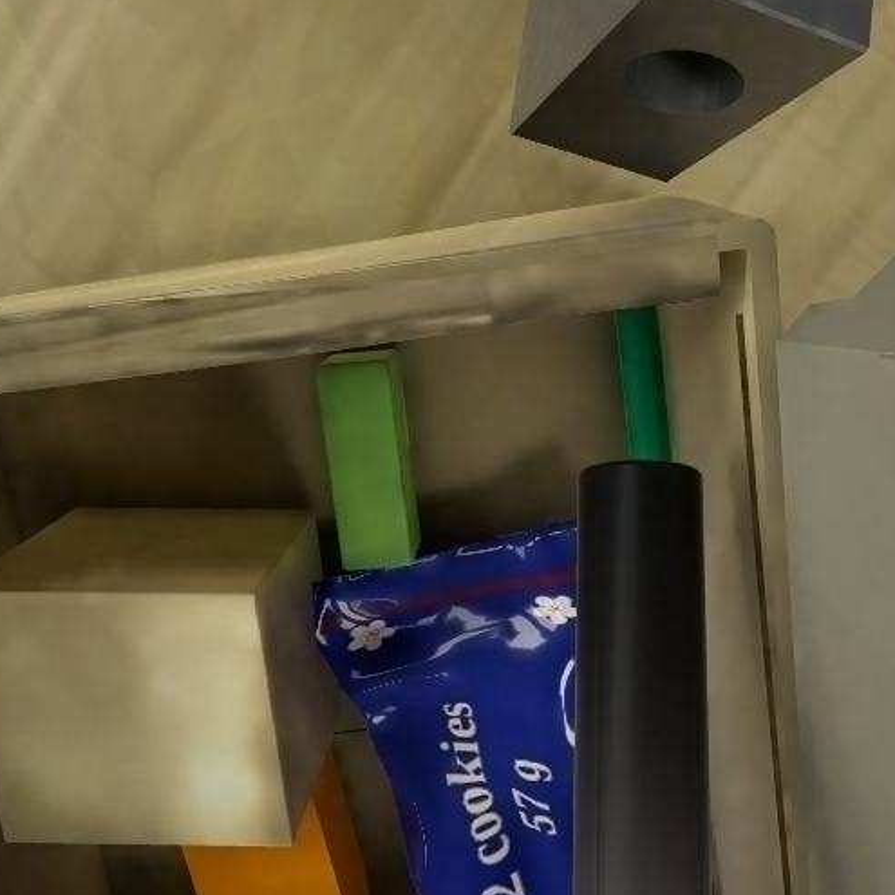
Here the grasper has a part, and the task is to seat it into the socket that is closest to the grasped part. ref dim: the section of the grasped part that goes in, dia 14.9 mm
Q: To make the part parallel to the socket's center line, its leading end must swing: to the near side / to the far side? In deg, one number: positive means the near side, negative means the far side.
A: +4

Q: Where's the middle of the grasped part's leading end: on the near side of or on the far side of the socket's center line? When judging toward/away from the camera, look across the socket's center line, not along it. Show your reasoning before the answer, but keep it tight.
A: Leading end at (639, 471), socket at (681, 84)
Gap along the axis ≈ 52.2 mm
Pushed straight in, it lands at (684, 76)
Its miss has a component of 8.2 px to the near side
Scale that way ≈ 4.0 px/mm
Offset = 8.2 / 4.0 = 2.0 mm
Final answer: Near side

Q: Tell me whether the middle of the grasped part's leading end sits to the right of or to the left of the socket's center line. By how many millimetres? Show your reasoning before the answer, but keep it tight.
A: Leading end at (639, 471), socket at (681, 84)
Gap along the axis ≈ 52.2 mm
Pushed straight in, it lands at (684, 76)
Its miss has a component of 1.9 px right
Scale that way ≈ 7.69 px/mm
Offset = 1.9 / 7.69 = 0.2 mm
Final answer: 0.2 mm right

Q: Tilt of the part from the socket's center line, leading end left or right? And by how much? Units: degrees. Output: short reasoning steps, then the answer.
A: Leading end at (639, 471)
30 mm back along its center line: (641, 732)
If it were straight, that would be at (610, 728)
The difference has a component of 30.2 px right
At about 8.86 px/mm, that's 30.2 / 8.86 = 3.4 mm
Its rear end leans asin(3.4 / 30) = 7° that way, so its leading end points left
Final answer: 7° left

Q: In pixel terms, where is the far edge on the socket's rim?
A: (677, 114)

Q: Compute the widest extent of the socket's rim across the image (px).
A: 126

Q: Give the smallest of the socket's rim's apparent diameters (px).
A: 65

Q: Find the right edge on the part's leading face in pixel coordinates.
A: (702, 472)

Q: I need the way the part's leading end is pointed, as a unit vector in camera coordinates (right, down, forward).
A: [0.03, -0.96, 0.26]

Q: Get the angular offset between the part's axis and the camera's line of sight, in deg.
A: 78
